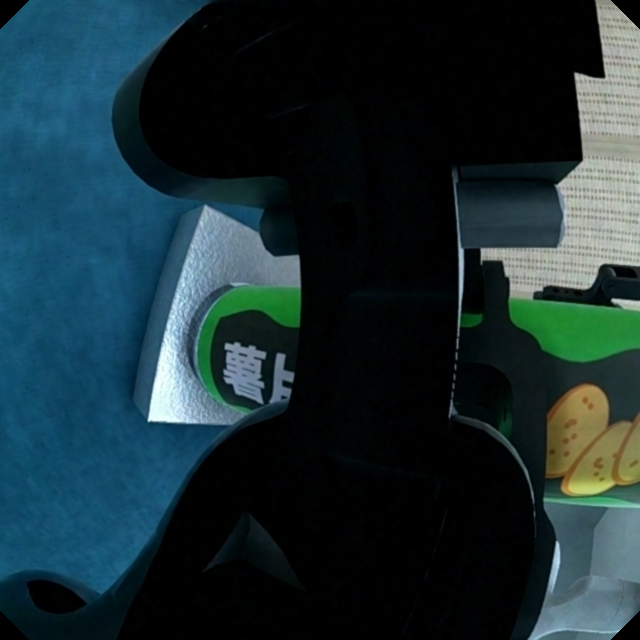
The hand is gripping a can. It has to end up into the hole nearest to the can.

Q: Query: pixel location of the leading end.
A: (245, 347)
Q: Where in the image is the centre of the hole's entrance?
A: (238, 340)
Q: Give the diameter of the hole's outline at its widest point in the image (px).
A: 114 px
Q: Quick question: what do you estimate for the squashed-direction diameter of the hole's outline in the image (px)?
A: 93 px
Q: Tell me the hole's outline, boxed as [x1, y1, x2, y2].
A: [186, 282, 281, 395]
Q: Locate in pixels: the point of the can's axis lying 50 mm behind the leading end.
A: (320, 363)
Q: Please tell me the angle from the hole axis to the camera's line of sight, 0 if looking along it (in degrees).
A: 35°
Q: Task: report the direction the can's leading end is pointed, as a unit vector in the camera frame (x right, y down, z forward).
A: [-0.82, -0.09, 0.57]
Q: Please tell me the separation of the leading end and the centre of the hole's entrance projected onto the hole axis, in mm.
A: 15.9 mm
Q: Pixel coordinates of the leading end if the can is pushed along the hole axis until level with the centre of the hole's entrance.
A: (230, 342)
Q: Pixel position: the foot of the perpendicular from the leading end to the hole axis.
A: (254, 345)
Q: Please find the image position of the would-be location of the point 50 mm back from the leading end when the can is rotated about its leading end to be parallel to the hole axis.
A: (313, 368)
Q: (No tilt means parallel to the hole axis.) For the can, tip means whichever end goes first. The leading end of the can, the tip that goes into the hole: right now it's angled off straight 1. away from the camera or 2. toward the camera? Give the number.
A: 2
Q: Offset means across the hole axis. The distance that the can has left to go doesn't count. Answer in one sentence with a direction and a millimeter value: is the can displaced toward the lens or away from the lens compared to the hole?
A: It is displaced 5.7 mm toward the lens.
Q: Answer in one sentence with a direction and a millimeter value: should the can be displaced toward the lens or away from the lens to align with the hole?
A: It should be displaced 5.7 mm away from the lens.
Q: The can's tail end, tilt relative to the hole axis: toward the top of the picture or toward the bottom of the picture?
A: Up
